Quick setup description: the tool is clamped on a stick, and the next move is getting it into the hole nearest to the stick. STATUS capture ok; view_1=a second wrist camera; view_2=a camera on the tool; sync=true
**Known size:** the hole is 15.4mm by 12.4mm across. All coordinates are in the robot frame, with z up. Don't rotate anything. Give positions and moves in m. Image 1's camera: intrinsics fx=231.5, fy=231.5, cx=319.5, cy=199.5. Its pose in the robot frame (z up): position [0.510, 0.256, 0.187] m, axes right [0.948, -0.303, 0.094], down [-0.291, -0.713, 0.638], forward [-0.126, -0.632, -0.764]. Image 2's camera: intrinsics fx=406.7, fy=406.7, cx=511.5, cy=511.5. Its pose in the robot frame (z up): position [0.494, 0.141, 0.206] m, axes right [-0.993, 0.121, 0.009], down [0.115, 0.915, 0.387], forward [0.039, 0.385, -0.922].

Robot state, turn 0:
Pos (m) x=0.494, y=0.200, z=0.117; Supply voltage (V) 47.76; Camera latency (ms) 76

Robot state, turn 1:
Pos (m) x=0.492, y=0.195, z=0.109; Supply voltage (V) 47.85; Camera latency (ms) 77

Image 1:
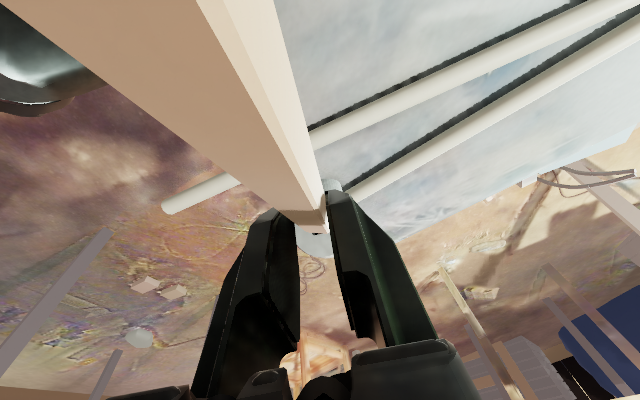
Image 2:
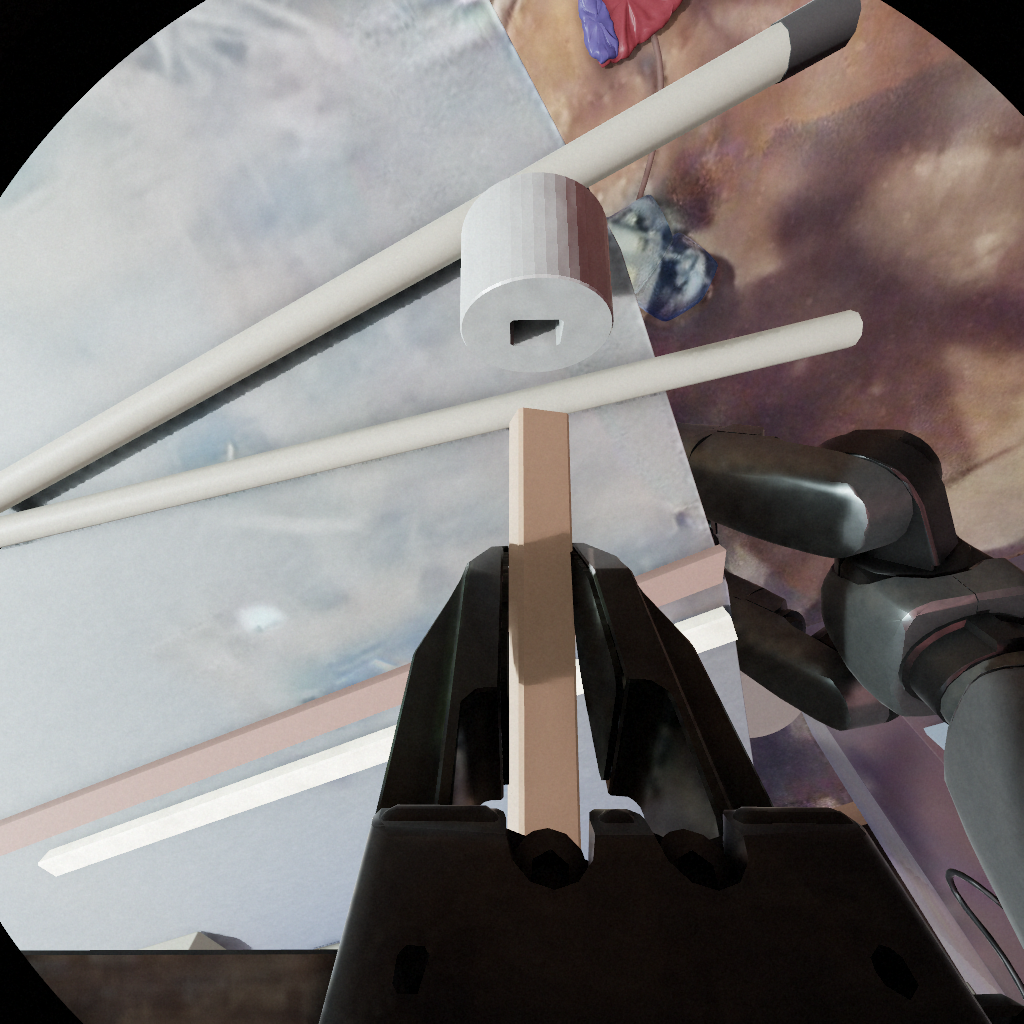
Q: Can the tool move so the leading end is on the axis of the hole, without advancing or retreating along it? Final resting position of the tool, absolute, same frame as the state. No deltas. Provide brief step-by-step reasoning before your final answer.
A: Now at x=0.492, y=0.195, z=0.109
Move by x=0.000, y=0.002, z=-0.003
x: 0.492 + 0.000 = 0.492
y: 0.195 + 0.002 = 0.197
z: 0.109 - 0.003 = 0.106
So: x=0.492, y=0.197, z=0.106
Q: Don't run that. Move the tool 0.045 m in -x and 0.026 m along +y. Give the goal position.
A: x=0.447, y=0.221, z=0.109
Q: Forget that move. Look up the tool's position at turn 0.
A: x=0.494, y=0.200, z=0.117
